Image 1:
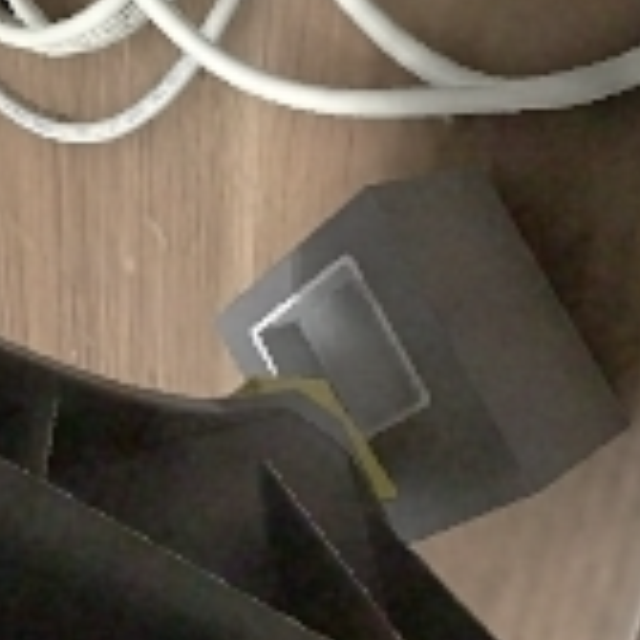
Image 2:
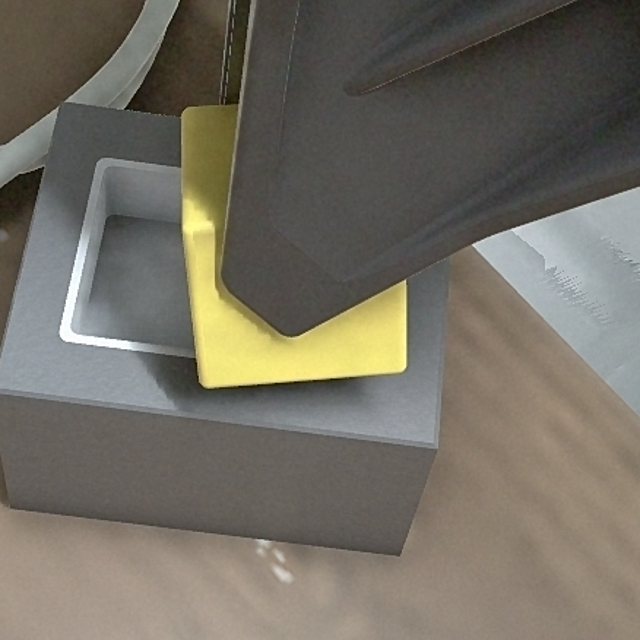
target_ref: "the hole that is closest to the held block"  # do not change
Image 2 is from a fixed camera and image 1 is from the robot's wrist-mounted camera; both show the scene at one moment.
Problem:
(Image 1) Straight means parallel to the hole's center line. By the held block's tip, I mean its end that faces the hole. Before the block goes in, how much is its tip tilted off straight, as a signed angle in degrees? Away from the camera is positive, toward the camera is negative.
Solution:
+18°
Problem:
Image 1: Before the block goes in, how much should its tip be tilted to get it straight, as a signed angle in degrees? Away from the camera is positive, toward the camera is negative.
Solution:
-18°
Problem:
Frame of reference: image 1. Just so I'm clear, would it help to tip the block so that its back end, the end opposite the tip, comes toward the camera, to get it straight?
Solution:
No
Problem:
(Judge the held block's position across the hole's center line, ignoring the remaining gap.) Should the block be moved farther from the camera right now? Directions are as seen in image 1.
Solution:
No
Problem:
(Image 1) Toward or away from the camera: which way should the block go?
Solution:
Toward the camera
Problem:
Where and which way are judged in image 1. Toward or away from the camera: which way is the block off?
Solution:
Away from the camera
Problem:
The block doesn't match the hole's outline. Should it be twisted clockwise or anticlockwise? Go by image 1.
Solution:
clockwise
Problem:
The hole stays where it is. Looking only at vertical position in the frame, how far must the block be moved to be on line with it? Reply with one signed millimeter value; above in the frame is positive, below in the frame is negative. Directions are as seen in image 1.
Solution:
+16 mm
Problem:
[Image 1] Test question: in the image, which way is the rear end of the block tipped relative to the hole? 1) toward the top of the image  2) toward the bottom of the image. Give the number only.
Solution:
1
